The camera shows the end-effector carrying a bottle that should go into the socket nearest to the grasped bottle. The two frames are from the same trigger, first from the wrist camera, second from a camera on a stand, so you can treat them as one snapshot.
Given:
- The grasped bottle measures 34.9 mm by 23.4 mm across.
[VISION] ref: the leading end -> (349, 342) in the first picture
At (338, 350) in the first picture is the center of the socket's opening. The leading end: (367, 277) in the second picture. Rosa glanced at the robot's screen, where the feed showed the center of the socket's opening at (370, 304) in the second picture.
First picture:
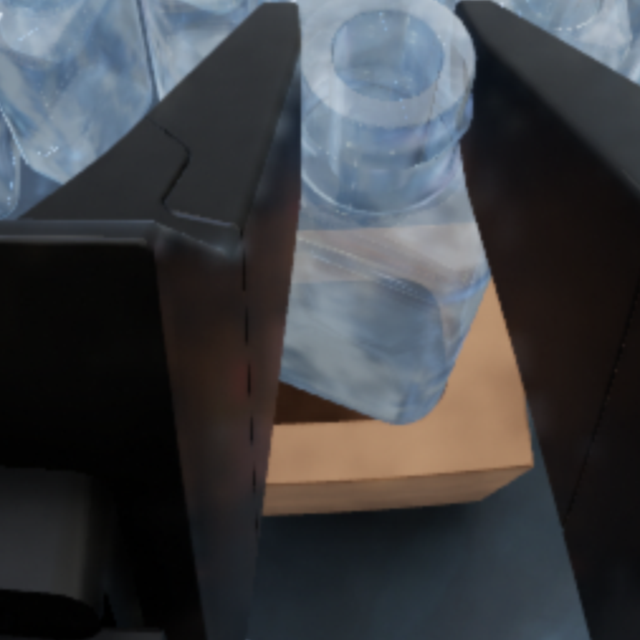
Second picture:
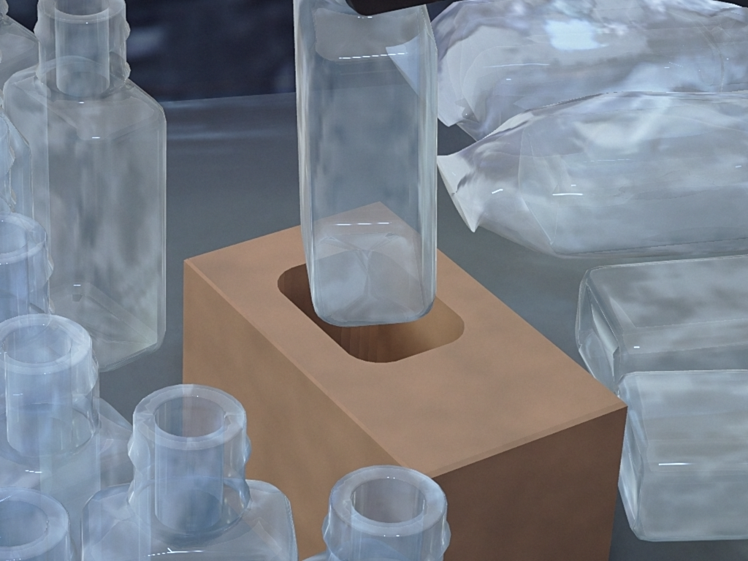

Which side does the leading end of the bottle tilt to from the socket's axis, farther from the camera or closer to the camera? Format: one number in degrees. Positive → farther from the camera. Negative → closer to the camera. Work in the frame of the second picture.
4

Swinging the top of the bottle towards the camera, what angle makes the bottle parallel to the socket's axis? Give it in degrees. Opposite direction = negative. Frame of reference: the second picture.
-4

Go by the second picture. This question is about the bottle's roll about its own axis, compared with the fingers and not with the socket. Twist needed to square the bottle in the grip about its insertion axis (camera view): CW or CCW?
CCW

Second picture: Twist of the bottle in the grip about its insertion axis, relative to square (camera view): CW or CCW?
CW

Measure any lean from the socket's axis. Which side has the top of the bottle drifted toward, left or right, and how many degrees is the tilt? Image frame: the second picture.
Left, 3°

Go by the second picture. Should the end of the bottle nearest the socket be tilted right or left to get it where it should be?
left

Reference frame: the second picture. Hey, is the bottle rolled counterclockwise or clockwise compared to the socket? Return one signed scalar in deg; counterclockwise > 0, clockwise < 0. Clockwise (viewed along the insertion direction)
-27

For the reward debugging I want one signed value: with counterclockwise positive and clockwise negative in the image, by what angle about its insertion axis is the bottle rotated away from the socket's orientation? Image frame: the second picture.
-27°

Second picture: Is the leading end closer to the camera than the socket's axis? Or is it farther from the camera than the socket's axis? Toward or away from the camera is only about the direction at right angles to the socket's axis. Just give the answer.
Farther

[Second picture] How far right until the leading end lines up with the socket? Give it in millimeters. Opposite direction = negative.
0.8

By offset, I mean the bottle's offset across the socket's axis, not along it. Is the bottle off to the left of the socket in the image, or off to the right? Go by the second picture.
It's off to the left.
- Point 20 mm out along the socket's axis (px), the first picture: (346, 316)
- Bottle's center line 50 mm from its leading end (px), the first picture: (368, 203)
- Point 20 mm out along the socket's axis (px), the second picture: (375, 215)
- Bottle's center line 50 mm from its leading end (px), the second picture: (364, 53)
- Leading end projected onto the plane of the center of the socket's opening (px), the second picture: (366, 300)
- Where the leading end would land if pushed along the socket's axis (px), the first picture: (347, 350)
